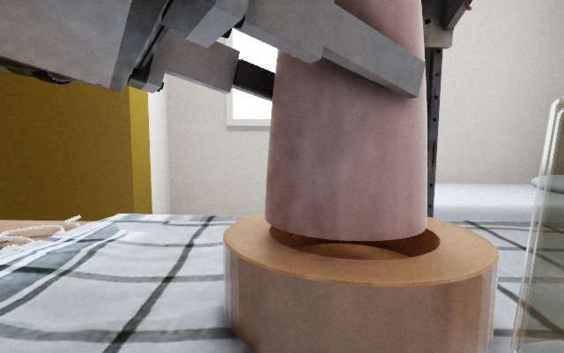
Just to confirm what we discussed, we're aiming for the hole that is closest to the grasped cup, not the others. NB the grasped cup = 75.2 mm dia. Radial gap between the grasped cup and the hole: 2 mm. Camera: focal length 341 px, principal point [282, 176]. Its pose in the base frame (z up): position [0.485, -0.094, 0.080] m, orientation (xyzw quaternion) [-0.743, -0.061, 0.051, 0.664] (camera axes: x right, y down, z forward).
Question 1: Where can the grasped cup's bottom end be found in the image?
[342, 219]
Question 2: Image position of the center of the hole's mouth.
[350, 231]
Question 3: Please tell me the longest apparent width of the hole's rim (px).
172
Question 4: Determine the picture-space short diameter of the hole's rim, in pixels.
46
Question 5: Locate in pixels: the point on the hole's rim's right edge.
[437, 236]
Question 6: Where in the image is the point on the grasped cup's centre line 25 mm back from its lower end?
[344, 167]
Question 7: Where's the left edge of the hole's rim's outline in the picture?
[270, 226]
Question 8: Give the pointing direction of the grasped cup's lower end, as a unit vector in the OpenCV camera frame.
[-0.02, 1.00, 0.10]
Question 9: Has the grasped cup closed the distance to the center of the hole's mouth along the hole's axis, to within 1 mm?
no
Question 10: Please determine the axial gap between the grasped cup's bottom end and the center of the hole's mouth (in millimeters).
6
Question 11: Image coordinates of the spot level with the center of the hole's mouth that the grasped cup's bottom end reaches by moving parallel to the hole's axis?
[342, 230]
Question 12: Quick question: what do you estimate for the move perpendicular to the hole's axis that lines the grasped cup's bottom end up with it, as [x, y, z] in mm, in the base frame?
[4.1, 0.5, 0.0]
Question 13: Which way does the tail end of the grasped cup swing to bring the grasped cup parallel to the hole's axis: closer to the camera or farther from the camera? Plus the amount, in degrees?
1° closer
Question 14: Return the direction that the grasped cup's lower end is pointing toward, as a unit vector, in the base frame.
[-0.01, -0.02, -1.00]
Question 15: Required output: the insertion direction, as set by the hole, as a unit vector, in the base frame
[0.00, 0.00, -1.00]
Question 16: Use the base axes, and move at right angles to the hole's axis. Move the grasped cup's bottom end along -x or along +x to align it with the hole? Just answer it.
+x
